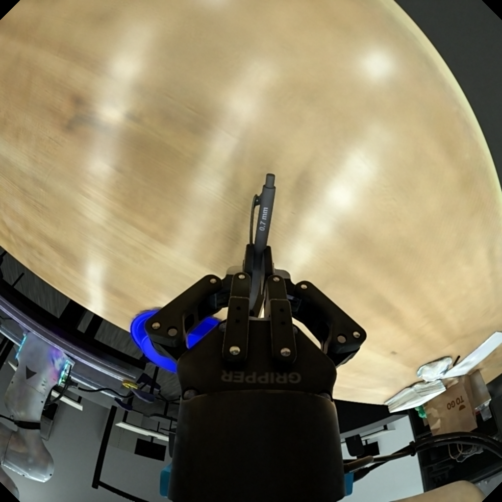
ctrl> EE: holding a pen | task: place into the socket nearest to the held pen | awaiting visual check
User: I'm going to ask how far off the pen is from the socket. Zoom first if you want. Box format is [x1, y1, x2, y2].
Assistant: [200, 240, 300, 340]
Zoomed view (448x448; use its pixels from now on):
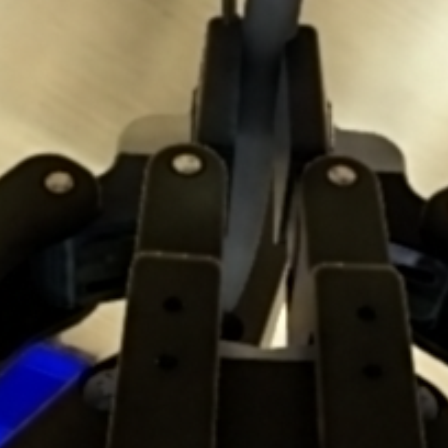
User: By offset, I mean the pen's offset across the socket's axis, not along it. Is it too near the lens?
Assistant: No
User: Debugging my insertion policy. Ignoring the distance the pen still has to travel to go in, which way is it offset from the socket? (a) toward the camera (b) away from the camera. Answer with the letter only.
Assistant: b
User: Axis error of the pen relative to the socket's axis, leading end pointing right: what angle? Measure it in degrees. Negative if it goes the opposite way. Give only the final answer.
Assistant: 0
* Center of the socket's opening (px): (222, 328)
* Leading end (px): (225, 305)
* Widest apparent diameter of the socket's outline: 45 px
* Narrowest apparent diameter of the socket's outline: 34 px
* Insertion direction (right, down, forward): [-0.09, 0.80, 0.59]
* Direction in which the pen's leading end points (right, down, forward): [-0.09, 0.81, 0.58]
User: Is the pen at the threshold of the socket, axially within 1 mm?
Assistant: Yes
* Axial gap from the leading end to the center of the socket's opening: 0.3 mm
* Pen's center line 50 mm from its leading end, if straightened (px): (248, 141)
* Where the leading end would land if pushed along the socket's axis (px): (225, 306)
